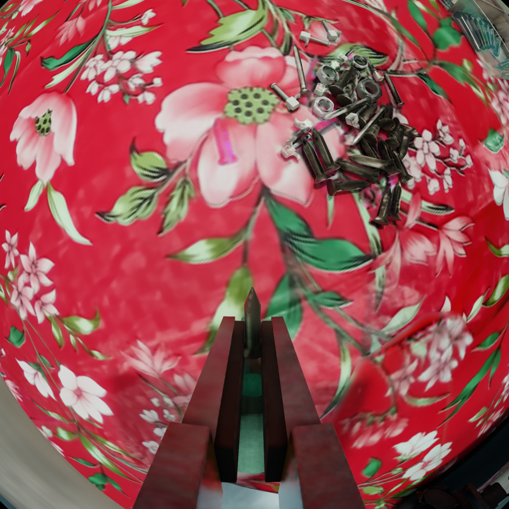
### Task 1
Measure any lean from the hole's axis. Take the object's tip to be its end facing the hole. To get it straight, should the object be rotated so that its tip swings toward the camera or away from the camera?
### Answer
Toward the camera

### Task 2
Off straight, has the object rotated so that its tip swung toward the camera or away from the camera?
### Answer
Away from the camera

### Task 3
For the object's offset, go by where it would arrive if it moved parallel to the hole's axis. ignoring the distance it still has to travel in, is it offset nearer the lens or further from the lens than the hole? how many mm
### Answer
further from the lens, 9.3 mm

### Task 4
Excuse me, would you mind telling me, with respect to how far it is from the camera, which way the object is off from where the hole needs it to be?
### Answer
Too far from the camera

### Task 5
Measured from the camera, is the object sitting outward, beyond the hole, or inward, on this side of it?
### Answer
Outward
